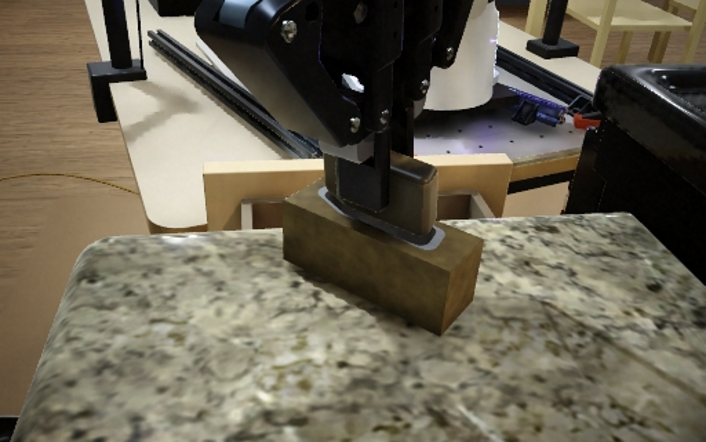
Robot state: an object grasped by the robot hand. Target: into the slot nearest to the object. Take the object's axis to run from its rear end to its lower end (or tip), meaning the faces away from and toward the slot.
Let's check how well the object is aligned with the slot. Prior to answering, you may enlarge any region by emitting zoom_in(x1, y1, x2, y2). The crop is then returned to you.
zoom_in(290, 140, 480, 330)
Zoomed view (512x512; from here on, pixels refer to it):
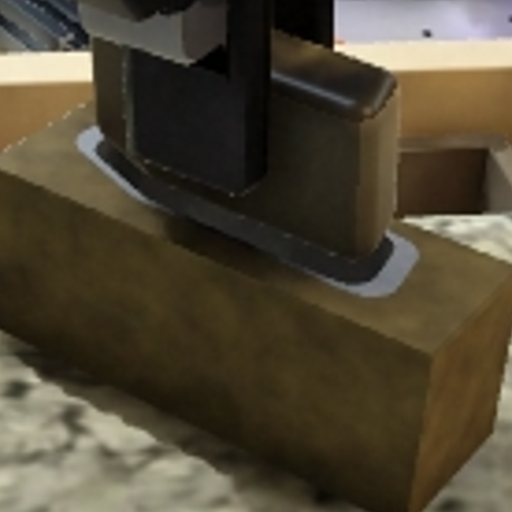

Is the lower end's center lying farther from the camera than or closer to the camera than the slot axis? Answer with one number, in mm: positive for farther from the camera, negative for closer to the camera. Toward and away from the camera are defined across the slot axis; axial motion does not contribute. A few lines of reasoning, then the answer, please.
Lower end at [232, 189], slot at [230, 204]
Gap along the axis ≈ 3.0 mm
Pushed straight in, it lands at [231, 205]
Its miss has a component of 1.2 px closer to the camera
Scale that way ≈ 3.33 px/mm
Offset = 1.2 / 3.33 = 0.4 mm
Answer: -0.4

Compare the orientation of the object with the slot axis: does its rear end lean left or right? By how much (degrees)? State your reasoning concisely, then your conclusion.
Lower end at [232, 189]
10 mm back along its center line: [231, 136]
If it were straight, that would be at [237, 133]
The difference has a component of 4.9 px left
At about 6.55 px/mm, that's 4.9 / 6.55 = 0.7 mm
Its rear end leans asin(0.7 / 10) = 4° that way, so its lower end points right
Answer: 4 degrees left

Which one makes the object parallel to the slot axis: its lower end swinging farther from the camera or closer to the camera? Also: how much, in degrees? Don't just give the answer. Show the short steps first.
If it were straight, the object would be seen about 59° from end-on
It's seen about 53° from end-on
Its rear end leans 59 - 53 = 6° closer to the camera, so its lower end points farther from the camera
Answer: 6 degrees closer

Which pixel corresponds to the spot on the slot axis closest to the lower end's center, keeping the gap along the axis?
[232, 187]
